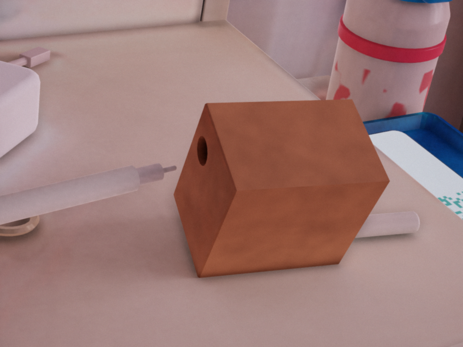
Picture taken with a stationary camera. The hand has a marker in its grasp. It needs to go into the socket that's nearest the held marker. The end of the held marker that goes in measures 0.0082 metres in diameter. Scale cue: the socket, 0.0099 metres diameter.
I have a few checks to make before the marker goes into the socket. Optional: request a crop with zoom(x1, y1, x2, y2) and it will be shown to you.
zoom(100, 50, 280, 230)
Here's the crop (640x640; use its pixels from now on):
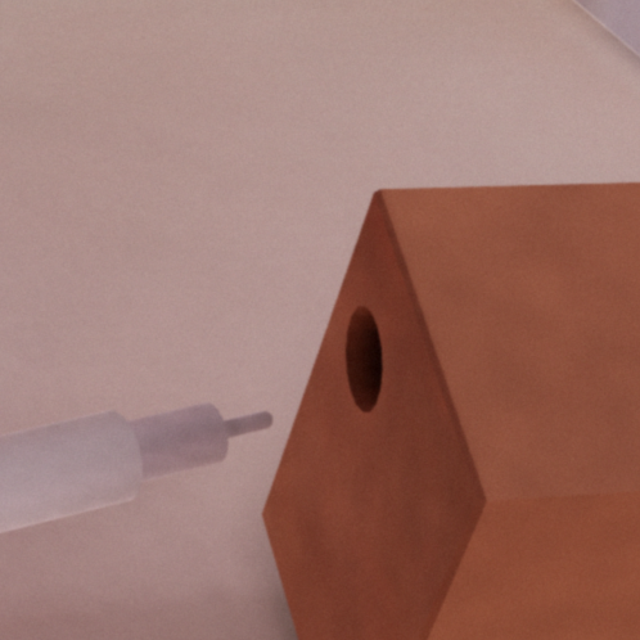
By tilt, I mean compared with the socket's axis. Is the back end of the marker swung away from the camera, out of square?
No
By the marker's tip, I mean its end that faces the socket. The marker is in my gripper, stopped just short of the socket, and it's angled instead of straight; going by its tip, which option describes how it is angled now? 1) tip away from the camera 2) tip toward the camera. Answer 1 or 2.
1
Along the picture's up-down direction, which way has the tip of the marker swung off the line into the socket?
Upward
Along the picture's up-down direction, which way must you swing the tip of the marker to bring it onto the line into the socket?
Downward
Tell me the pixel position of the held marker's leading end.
(271, 418)
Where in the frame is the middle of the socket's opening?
(363, 359)
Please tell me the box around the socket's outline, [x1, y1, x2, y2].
[345, 306, 382, 412]
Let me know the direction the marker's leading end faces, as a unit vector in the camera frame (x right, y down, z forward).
[0.82, -0.21, 0.54]
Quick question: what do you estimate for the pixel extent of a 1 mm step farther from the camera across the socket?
3.7
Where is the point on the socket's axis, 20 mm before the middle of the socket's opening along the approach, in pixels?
(153, 369)
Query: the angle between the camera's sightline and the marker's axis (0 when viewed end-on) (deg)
60.6°
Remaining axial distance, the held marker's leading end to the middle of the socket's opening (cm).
0.9 cm
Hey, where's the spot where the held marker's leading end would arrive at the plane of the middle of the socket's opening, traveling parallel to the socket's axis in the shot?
(370, 412)
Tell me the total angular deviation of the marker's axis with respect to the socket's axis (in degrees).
14.8°
